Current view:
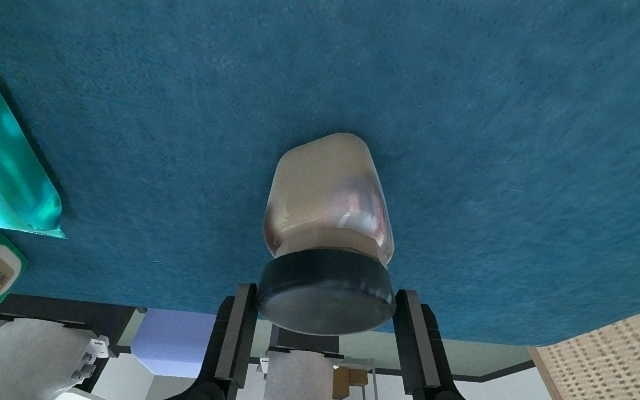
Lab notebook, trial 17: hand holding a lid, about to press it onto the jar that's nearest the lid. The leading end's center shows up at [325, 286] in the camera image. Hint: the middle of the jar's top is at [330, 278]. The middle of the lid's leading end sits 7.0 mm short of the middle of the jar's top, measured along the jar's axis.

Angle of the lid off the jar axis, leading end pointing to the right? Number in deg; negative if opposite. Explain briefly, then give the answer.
Leading end at [325, 286]
10 mm back along its center line: [325, 305]
If it were straight, that would be at [325, 305]
The difference has a component of 0.1 px to the left
At about 2.09 px/mm, that's 0.1 / 2.09 = 0.0 mm
Its back end leans asin(0.0 / 10) = 0° that way
Final answer: 0
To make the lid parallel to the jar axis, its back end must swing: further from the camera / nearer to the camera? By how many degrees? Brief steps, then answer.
Leading end at [325, 286]
10 mm back along its center line: [325, 305]
If it were straight, that would be at [325, 305]
The difference has a component of 0.2 px further from the camera
At about 0.87 px/mm, that's 0.2 / 0.87 = 0.2 mm
Its back end leans asin(0.2 / 10) = 1° that way, so its leading end points nearer to the camera
Final answer: 1 degree nearer
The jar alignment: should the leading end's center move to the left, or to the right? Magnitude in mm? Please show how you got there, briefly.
Leading end at [325, 286], jar at [330, 278]
Gap along the axis ≈ 7.0 mm
Pushed straight on, it lands at [325, 273]
Its miss has a component of 4.6 px to the left
Scale that way ≈ 1.88 px/mm
Offset = 4.6 / 1.88 = 2.4 mm
Final answer: 2.4 mm right
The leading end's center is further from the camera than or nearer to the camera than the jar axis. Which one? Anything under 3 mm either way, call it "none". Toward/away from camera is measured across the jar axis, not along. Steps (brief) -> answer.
Leading end at [325, 286], jar at [330, 278]
Gap along the axis ≈ 7.0 mm
Pushed straight on, it lands at [325, 273]
Its miss has a component of 5.0 px nearer to the camera
Scale that way ≈ 0.94 px/mm
Offset = 5.0 / 0.94 = 5.3 mm
Final answer: Nearer
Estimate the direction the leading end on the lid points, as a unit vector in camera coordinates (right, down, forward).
[0.03, -0.72, 0.70]
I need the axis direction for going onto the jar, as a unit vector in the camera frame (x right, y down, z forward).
[0.03, -0.70, 0.71]
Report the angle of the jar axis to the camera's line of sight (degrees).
62
